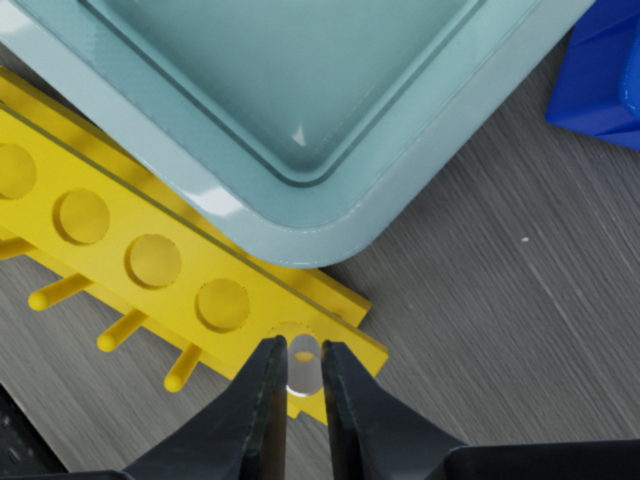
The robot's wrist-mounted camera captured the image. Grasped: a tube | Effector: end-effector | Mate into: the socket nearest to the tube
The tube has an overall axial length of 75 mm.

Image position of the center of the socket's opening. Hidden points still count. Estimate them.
(291, 348)
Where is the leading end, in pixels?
(304, 347)
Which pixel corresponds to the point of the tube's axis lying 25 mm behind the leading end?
(304, 354)
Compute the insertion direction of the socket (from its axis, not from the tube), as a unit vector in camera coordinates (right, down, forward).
[-0.02, -0.12, 0.99]
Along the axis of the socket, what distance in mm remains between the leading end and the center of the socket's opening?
5 mm
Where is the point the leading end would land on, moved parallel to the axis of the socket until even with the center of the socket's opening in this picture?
(304, 344)
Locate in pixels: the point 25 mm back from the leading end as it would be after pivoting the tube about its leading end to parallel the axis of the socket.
(303, 370)
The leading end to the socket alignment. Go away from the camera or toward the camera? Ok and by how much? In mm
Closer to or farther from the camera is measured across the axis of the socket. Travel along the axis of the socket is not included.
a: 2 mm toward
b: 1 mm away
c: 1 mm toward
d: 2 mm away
d
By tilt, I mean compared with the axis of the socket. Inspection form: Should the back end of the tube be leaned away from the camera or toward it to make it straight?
The back end should be leaned 13.1° away from the camera.
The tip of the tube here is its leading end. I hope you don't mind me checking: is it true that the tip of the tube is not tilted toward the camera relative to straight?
Yes
